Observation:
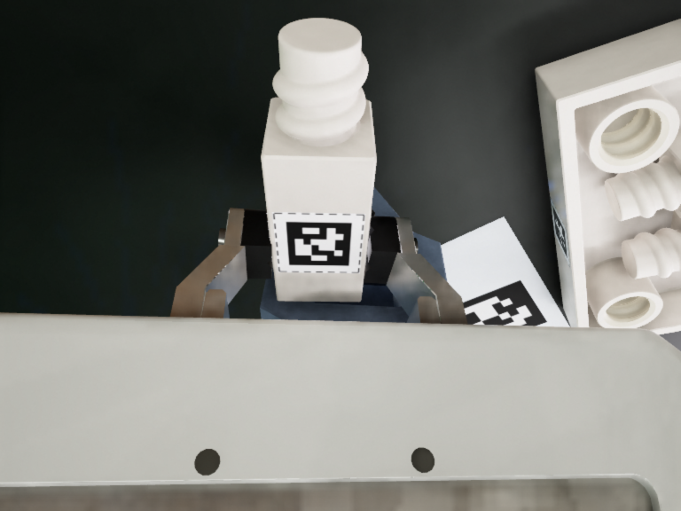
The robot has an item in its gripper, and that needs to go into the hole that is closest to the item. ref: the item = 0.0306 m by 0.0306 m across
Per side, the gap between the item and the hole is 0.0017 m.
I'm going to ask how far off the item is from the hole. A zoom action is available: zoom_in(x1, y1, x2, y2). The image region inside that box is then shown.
zoom_in(60, 0, 480, 420)
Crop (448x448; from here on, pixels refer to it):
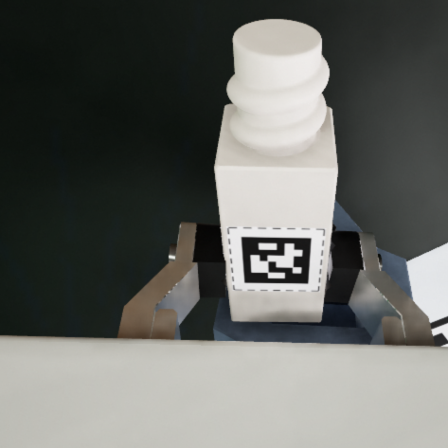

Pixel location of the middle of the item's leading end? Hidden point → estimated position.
(277, 288)

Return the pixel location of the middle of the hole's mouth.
(317, 289)

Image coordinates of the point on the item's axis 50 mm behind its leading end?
(277, 172)

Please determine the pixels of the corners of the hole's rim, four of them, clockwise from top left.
(273, 256), (361, 260), (367, 328), (266, 323)

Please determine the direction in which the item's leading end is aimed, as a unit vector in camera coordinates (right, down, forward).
[-0.03, 0.67, 0.74]

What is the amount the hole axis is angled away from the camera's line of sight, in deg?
45°

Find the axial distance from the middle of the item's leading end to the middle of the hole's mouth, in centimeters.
0.3 cm

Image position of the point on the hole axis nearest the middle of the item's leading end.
(317, 284)

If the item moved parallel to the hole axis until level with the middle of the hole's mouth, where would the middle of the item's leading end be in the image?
(277, 294)

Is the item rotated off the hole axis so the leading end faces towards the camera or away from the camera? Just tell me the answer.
Away

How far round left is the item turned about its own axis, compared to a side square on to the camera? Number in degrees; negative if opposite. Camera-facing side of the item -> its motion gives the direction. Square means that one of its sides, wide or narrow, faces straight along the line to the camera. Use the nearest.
1

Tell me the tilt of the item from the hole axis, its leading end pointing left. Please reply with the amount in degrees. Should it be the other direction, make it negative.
0

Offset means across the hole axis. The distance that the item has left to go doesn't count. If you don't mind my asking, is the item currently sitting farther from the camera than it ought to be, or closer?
closer

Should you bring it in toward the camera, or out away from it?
Out away from it

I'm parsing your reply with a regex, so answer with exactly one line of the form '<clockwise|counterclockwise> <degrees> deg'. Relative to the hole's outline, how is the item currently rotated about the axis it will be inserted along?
counterclockwise 3 deg

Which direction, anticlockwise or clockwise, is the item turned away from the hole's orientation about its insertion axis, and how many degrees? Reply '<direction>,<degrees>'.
anticlockwise,3
